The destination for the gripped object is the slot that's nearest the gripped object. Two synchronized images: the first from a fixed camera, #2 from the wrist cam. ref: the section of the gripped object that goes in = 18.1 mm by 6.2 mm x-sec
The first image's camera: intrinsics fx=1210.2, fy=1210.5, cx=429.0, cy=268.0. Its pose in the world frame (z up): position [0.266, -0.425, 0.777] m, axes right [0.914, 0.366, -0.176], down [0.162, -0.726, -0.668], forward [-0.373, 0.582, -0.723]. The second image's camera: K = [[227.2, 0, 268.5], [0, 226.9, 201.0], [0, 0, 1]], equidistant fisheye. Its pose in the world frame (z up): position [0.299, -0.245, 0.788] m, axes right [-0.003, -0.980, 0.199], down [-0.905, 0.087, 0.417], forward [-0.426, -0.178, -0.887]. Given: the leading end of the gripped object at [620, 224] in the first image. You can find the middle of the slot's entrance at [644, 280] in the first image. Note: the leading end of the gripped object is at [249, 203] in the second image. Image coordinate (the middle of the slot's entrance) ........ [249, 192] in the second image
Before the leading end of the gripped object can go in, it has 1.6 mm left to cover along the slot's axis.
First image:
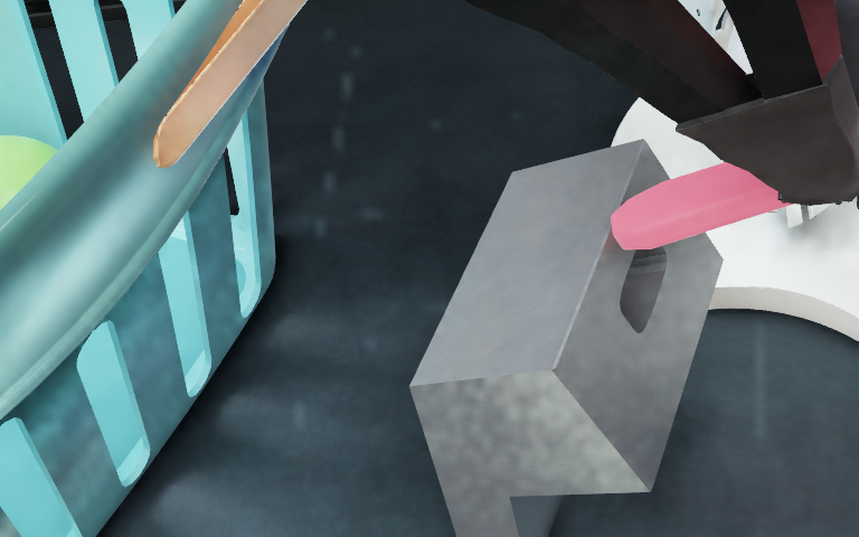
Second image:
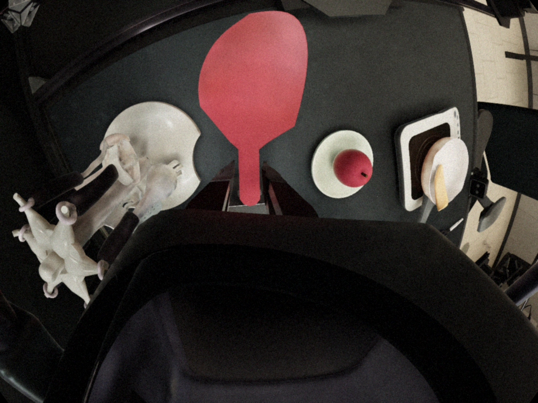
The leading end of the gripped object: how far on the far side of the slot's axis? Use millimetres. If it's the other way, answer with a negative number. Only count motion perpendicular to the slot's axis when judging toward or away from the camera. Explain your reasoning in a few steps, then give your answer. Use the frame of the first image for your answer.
The first image: leading end at [620, 224], slot at [644, 280]
The second image: leading end at [249, 203], slot at [249, 192]
Let g be the gap along the axis, d the offset away from the first image's camera, and s the offset downward in the first image
s ≈ -12.0 mm
In the first image it looks -2.8 mm out along the axis: 0.86 g + 0.51 d + 0.01 s = -2.8
In the second image it looks 0.0 mm across the axis (right is positive): -0.84 d + 0.54 s = 0.0
Solving: g = 1.5 mm, d = -7.7 mm
=> -7.7
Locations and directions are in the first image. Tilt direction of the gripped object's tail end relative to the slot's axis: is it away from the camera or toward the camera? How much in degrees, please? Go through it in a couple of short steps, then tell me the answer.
If it were straight, the gripped object would be seen about 58° from end-on
It's seen about 55° from end-on
Its tail end leans 58 - 55 = 3° toward the camera, so its leading end points away from the camera
=> Toward, 3 deg
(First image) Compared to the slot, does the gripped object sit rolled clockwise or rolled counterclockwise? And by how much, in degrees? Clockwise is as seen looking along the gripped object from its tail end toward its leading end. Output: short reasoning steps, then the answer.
Across its leading end, its midline runs from [612, 213] to [627, 236]
Matched to the slot, that would run from [611, 214] to [628, 234]
So it's rolled about 9° clockwise
=> Clockwise, 9 deg
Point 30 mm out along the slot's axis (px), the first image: [780, 258]
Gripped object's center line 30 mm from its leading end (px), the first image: [752, 188]
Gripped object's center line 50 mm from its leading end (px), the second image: [251, 165]
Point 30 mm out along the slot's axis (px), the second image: [250, 169]
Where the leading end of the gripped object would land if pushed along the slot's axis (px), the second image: [249, 204]
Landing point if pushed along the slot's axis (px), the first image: [613, 226]
